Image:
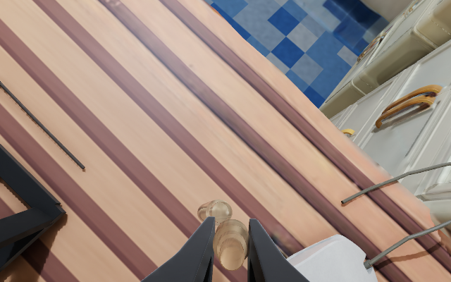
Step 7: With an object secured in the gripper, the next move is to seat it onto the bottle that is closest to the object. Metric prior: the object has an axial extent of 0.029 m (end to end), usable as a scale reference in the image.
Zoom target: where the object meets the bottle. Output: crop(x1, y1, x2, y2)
crop(200, 182, 300, 282)
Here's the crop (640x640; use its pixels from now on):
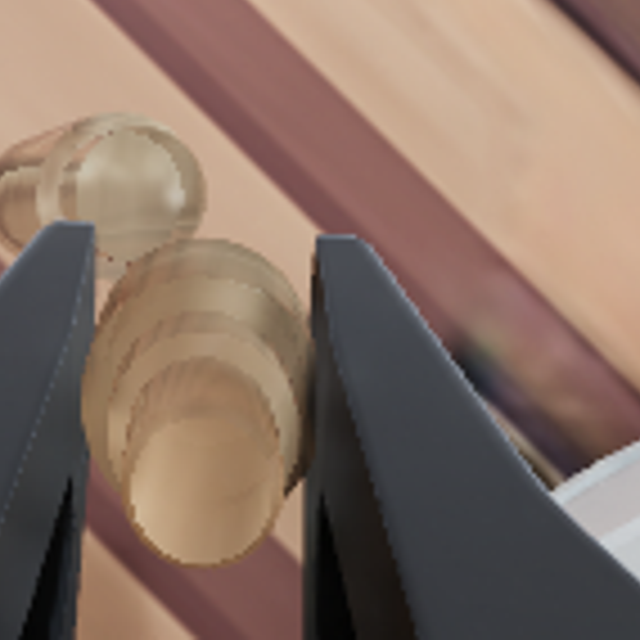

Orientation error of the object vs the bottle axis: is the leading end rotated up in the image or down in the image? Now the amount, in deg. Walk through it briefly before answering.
Leading end at (203, 348)
20 mm back along its center line: (201, 437)
If it were straight, that would be at (276, 376)
The difference has a component of 60.1 px down in the image
At about 20.05 px/mm, that's 60.1 / 20.05 = 3.0 mm
Its tail end leans asin(3.0 / 20) = 9° that way, so its leading end points up in the image
Answer: up, 9°

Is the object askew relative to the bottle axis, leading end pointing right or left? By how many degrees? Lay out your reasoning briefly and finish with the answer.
Leading end at (203, 348)
20 mm back along its center line: (201, 437)
If it were straight, that would be at (276, 376)
The difference has a component of 72.6 px left
At about 18.44 px/mm, that's 72.6 / 18.44 = 3.9 mm
Its tail end leans asin(3.9 / 20) = 11° that way, so its leading end points right
Answer: right, 11°

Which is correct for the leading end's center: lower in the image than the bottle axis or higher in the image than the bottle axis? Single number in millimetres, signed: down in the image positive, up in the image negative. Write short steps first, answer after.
Leading end at (203, 348), bottle at (141, 194)
Gap along the axis ≈ 23.6 mm
Pushed straight on, it lands at (144, 325)
Its miss has a component of 130.6 px down in the image
Scale that way ≈ 13.46 px/mm
Offset = 130.6 / 13.46 = 9.7 mm
Answer: +9.7

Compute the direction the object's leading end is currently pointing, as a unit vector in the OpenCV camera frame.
[0.03, 0.11, 0.99]

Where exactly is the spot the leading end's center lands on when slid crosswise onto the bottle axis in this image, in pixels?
(199, 192)
